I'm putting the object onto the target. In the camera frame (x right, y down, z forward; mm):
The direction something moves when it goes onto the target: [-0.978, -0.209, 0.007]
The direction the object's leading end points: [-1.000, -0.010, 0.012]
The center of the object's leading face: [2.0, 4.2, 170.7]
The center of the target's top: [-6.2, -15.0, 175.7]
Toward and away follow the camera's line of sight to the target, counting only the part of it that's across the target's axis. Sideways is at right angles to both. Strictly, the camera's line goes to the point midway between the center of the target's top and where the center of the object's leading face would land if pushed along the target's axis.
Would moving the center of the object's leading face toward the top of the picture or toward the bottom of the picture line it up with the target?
Up
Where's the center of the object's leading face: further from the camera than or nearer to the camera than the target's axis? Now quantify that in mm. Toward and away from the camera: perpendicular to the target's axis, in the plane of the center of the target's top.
Nearer, 5.4 mm
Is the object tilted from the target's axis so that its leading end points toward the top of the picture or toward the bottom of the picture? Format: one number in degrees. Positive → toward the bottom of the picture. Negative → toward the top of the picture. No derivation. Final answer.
11
